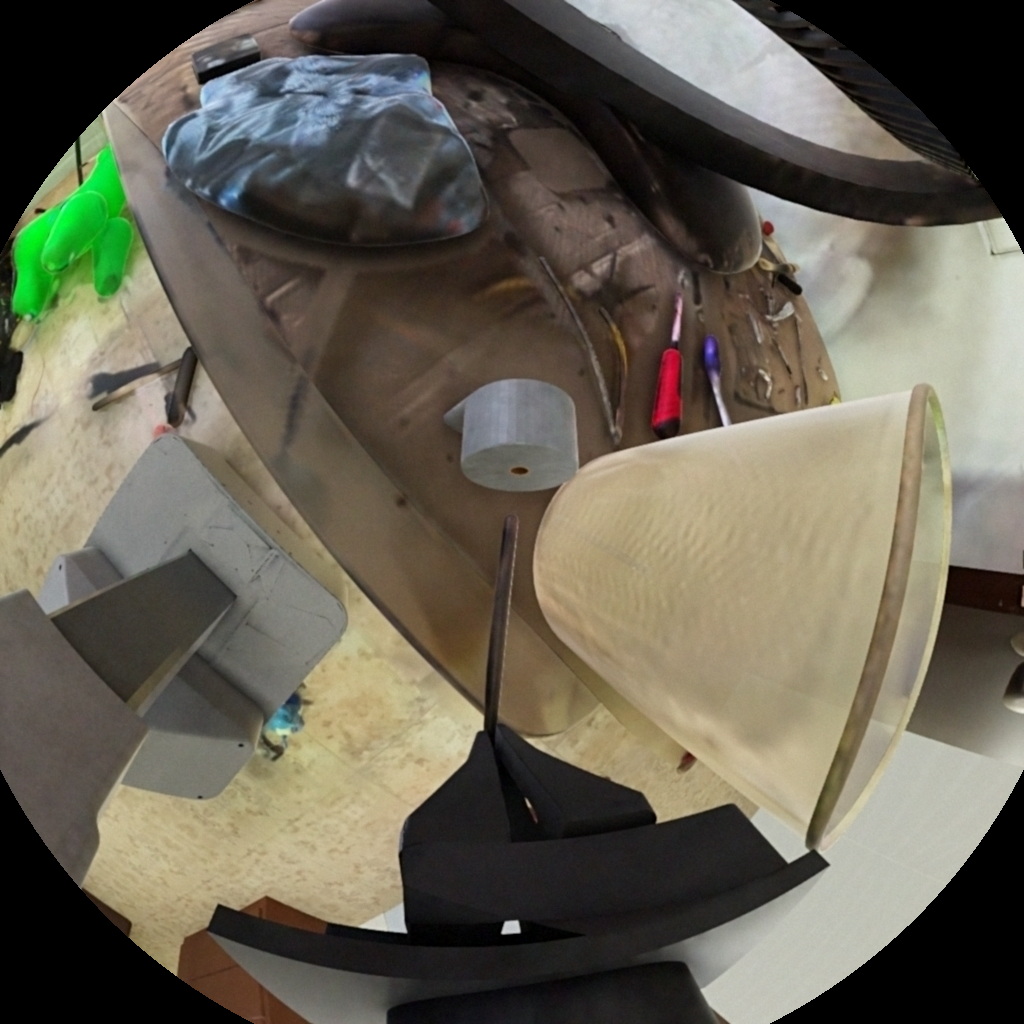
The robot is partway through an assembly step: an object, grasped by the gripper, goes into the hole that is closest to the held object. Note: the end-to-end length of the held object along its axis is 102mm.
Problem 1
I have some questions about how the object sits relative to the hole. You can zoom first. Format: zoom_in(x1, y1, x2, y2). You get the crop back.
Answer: zoom_in(450, 450, 620, 620)
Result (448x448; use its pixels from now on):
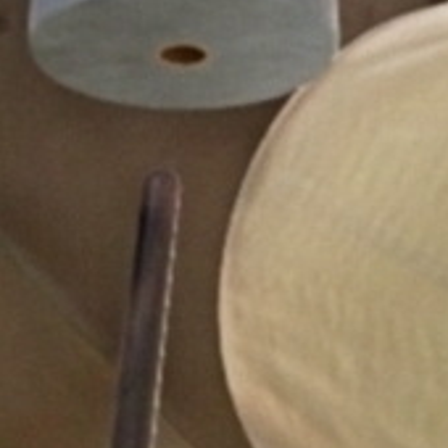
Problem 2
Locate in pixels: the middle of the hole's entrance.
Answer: [183, 55]
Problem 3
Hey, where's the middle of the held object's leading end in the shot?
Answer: [162, 167]
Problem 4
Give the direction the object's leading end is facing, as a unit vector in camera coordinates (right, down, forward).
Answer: [0.09, -0.99, 0.06]
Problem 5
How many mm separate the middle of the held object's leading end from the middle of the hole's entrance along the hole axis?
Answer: 15.2 mm
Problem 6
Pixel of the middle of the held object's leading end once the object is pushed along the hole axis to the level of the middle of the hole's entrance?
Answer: [164, 59]
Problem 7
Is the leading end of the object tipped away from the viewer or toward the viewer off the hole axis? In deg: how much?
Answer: 14.2° toward
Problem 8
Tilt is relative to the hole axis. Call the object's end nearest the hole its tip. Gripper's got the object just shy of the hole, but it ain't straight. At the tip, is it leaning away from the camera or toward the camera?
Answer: Toward
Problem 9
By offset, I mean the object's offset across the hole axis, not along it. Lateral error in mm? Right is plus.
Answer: -2.5 mm
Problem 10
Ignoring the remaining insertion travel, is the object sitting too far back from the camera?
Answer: Yes.
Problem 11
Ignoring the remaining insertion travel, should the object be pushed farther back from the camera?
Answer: No.
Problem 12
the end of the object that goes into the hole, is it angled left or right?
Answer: right
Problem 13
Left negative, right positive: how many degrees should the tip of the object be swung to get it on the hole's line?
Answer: -4.6°
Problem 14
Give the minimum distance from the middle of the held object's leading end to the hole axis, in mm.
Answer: 3.0
